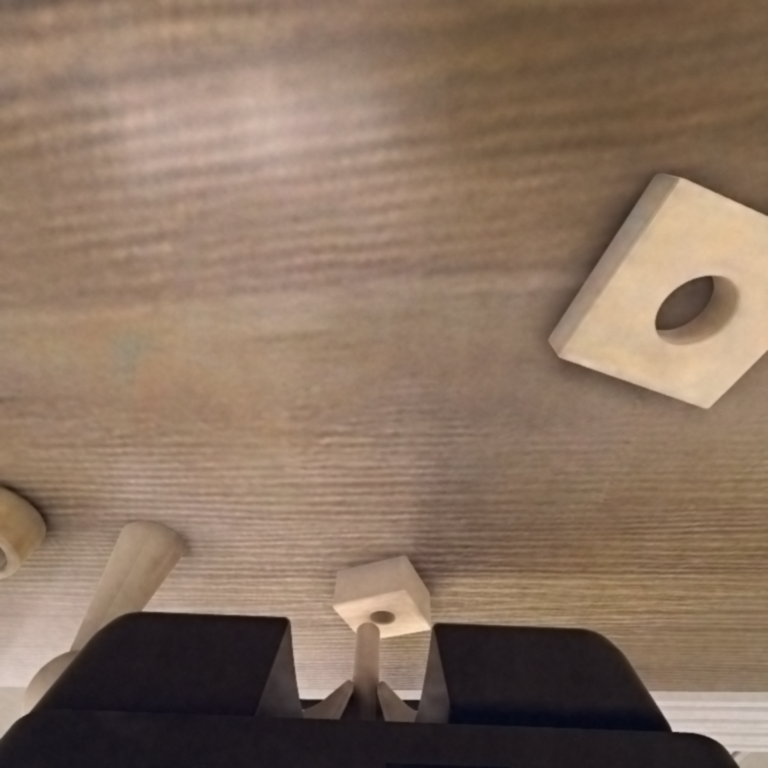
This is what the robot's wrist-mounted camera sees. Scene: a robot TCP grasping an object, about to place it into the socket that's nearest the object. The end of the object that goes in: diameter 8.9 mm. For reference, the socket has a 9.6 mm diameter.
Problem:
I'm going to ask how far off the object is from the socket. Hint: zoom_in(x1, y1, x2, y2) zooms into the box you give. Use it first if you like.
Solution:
zoom_in(290, 570, 450, 730)
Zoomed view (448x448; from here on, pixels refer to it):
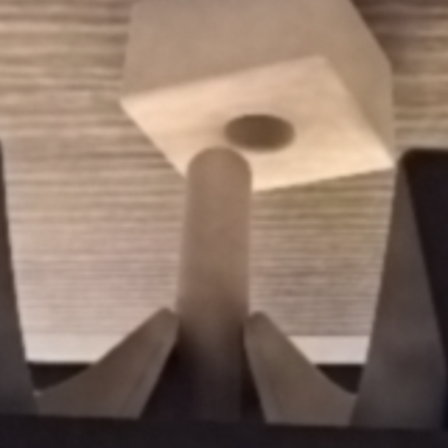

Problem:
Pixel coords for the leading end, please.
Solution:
(219, 171)

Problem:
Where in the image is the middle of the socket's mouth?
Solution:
(259, 135)

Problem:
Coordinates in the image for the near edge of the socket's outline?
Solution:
(261, 116)

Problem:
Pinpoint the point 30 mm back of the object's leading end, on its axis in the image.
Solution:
(205, 401)

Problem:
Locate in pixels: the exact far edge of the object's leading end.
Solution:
(217, 198)

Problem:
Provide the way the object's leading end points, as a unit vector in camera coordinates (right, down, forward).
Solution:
[0.01, -0.25, 0.97]

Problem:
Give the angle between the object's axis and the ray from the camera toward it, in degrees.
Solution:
46°

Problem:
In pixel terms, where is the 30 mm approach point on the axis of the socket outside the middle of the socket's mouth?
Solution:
(249, 399)

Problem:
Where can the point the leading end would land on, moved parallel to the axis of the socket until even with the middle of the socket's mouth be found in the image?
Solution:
(221, 130)

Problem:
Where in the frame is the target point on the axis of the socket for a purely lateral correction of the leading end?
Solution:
(258, 177)

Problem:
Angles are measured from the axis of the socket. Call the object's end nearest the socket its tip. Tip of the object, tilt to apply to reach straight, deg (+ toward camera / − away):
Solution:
18°

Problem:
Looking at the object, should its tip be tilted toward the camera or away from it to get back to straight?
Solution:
toward

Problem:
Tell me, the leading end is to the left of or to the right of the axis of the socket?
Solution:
Left

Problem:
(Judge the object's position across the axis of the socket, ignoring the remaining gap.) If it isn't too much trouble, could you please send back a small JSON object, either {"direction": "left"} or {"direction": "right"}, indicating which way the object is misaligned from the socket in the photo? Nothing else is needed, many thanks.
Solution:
{"direction": "left"}

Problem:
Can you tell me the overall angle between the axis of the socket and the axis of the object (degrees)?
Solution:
18°
